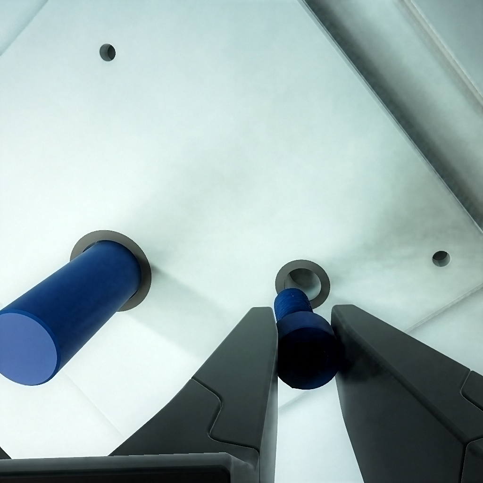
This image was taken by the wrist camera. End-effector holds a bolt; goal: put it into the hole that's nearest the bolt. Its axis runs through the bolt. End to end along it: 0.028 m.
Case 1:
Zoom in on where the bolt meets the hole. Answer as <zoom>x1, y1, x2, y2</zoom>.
<zoom>200, 210, 350, 360</zoom>
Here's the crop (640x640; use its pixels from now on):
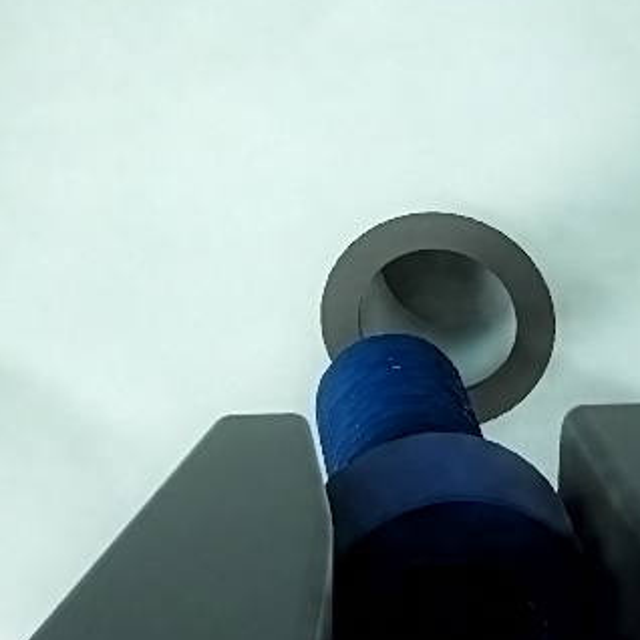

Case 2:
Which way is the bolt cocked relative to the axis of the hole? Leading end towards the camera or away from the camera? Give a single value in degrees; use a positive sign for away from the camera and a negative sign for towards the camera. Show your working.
Leading end at [388, 400]
20 mm back along its center line: [434, 555]
If it were straight, that would be at [337, 579]
The difference has a component of 44.5 px towards the camera
At about 19.2 px/mm, that's 44.5 / 19.2 = 2.3 mm
Its tail end leans asin(2.3 / 20) = 7° that way, so its leading end points away from the camera
So: 7

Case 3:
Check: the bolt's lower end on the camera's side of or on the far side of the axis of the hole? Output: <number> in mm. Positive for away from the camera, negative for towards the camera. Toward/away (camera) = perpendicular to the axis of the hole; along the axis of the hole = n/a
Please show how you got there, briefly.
Leading end at [388, 400], hole at [436, 323]
Gap along the axis ≈ 5.6 mm
Pushed straight in, it lands at [400, 358]
Its miss has a component of 44.2 px away from the camera
Scale that way ≈ 16.35 px/mm
Offset = 44.2 / 16.35 = 2.7 mm
So: 2.7

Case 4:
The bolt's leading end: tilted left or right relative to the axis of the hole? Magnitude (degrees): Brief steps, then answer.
Leading end at [388, 400]
20 mm back along its center line: [434, 555]
If it were straight, that would be at [337, 579]
The difference has a component of 86.7 px right
At about 21.94 px/mm, that's 86.7 / 21.94 = 4.0 mm
Its tail end leans asin(4.0 / 20) = 12° that way, so its leading end points left
So: 12 degrees left

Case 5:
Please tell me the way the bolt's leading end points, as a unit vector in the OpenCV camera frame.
[-0.02, -0.25, 0.97]

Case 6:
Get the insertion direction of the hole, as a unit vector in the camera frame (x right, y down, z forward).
[0.20, -0.31, 0.93]
